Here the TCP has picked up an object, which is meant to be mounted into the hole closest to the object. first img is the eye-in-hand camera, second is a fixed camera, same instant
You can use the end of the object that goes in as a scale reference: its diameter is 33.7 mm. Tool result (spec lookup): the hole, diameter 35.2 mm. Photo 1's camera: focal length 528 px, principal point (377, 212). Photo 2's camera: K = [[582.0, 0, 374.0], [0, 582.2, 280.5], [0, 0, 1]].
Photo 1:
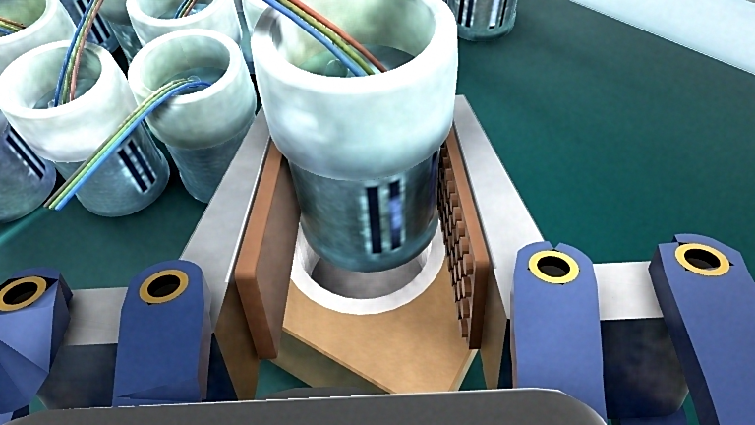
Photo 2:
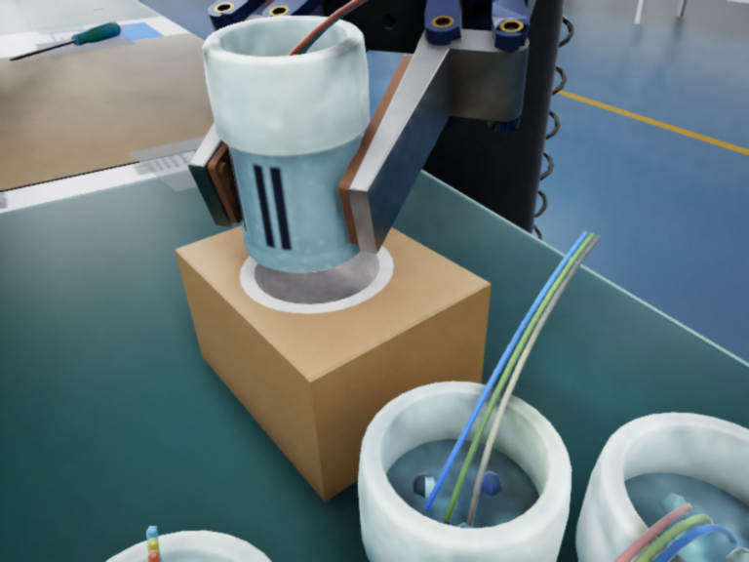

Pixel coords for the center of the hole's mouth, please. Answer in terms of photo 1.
(363, 237)
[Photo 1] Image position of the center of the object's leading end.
(370, 214)
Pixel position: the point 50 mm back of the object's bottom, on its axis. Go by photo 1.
(354, 36)
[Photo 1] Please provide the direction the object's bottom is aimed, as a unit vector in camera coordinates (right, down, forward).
[0.04, 0.62, 0.79]
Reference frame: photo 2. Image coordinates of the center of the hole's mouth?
(317, 267)
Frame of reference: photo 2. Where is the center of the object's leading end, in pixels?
(307, 236)
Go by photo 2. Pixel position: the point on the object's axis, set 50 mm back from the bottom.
(284, 46)
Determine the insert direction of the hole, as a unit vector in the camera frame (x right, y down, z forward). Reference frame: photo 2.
[0.03, 0.83, 0.56]
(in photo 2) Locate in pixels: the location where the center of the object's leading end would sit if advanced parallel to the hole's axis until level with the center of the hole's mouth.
(310, 266)
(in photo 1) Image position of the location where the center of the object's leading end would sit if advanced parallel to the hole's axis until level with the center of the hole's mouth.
(371, 235)
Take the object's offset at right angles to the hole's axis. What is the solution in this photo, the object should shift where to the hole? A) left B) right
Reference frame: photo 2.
B
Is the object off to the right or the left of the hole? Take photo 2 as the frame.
It's off to the left.
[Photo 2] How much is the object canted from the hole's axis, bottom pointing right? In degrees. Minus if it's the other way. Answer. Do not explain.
1
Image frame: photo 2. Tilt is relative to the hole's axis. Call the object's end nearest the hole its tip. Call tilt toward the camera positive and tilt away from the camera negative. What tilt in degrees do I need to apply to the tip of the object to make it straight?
+4°
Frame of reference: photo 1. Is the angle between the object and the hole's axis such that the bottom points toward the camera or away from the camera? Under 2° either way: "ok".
toward
